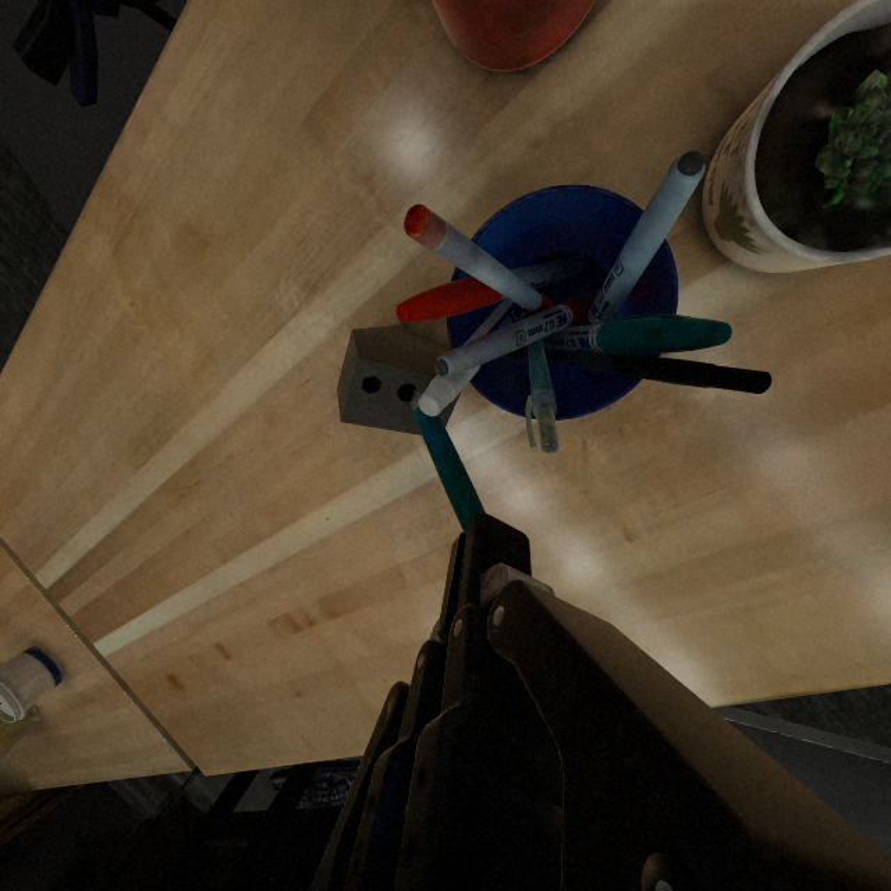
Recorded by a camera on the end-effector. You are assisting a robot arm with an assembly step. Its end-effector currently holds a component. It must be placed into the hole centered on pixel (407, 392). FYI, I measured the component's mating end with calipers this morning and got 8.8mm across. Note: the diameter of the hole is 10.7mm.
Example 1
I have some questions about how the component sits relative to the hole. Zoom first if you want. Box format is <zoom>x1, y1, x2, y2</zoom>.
<zoom>310, 300, 450, 440</zoom>
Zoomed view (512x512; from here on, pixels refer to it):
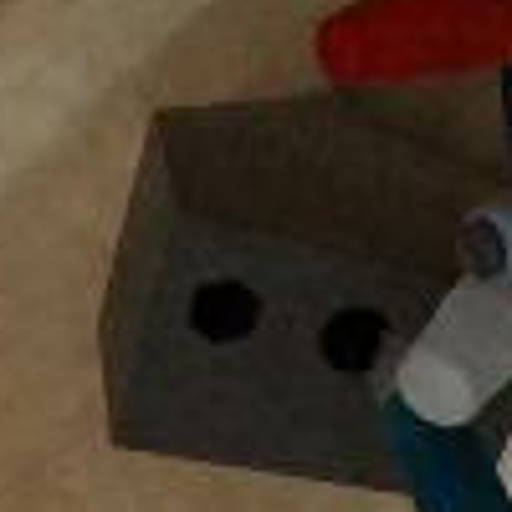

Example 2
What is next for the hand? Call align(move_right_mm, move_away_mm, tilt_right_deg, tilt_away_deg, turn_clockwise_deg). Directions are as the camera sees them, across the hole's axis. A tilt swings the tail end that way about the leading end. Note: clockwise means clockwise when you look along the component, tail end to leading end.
align(-3.8, 5.9, -1, -14, 0)
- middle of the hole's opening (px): (356, 340)
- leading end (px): (383, 332)
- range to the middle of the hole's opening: 19.5 cm
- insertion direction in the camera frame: [-0.28, -0.59, 0.76]
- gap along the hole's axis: 0.0105 m
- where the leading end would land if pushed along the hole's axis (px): (367, 295)
